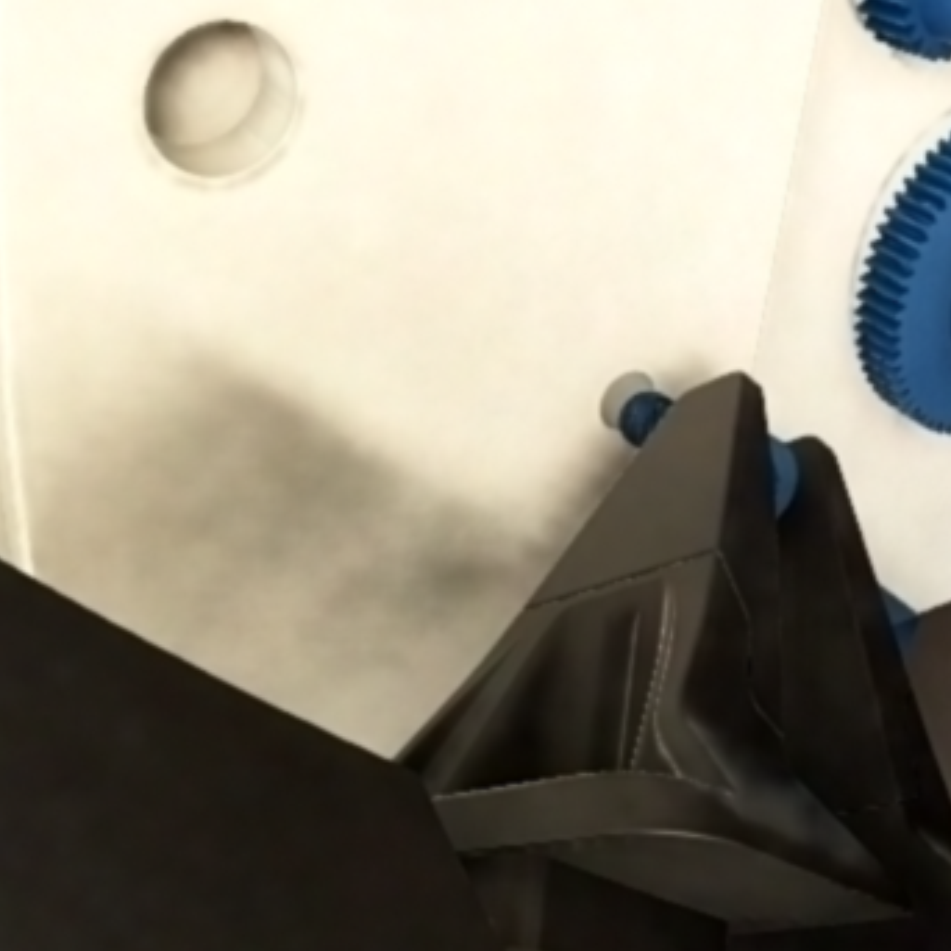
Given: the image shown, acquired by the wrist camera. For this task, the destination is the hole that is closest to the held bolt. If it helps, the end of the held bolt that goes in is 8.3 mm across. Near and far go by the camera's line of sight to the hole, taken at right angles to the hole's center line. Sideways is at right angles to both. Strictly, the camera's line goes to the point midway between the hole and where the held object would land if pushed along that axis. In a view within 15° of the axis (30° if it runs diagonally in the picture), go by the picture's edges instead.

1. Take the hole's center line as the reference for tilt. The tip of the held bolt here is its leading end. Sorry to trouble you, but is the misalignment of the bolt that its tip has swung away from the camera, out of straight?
Yes

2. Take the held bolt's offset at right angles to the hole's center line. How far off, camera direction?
3 mm too far from the camera.

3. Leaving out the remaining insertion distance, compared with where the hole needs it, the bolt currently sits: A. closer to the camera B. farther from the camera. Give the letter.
B
